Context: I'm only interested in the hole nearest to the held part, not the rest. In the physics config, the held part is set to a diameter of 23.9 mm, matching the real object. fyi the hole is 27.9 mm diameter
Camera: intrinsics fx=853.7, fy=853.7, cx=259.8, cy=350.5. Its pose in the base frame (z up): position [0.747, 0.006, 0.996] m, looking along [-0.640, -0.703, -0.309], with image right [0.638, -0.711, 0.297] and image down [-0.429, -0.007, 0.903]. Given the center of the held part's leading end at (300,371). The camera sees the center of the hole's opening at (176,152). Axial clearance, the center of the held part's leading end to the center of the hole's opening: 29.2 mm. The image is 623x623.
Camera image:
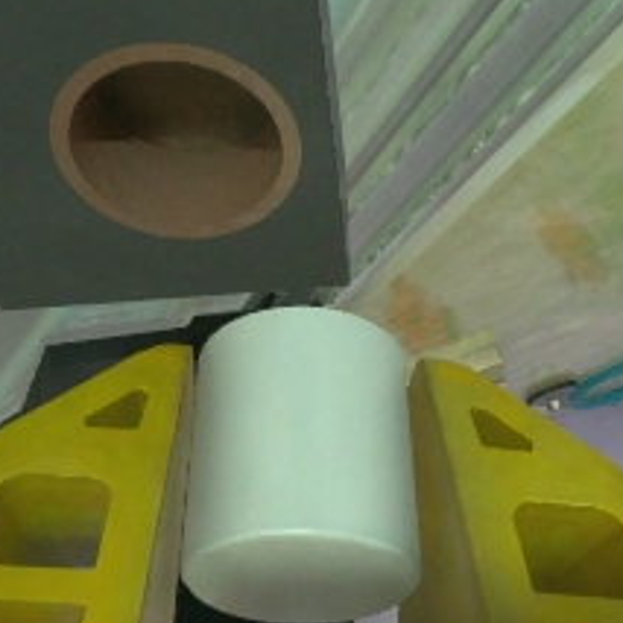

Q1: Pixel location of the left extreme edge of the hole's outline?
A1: (68,143)

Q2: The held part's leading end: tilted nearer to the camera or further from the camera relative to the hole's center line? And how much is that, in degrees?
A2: Further, 1 deg

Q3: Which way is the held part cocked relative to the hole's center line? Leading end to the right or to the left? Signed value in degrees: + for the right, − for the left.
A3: -1

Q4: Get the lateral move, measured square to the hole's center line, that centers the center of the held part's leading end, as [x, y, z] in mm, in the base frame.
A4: [-5.3, 15.8, -7.5]

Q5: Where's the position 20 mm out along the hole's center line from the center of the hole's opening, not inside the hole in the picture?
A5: (159,268)

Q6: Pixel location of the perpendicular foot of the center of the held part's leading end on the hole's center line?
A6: (150,330)

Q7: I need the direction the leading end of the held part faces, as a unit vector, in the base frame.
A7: [-0.01, -0.43, -0.90]

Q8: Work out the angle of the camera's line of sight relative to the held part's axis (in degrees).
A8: 55 deg

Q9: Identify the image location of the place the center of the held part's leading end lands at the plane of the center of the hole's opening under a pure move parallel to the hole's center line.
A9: (303,195)

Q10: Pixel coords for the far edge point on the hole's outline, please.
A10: (176,226)

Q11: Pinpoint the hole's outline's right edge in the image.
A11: (282,161)

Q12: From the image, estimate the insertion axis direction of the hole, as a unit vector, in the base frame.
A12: [0.00, -0.43, -0.90]

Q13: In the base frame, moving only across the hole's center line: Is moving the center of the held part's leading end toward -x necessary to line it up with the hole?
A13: Yes

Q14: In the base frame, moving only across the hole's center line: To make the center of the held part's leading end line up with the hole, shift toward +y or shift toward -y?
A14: +y

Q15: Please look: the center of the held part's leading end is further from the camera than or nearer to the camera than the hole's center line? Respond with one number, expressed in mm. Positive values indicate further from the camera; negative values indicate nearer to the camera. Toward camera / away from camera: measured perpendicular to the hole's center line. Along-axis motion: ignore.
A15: 5.8

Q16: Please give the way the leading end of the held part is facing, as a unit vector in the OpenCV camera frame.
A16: [0.03, -0.81, 0.59]
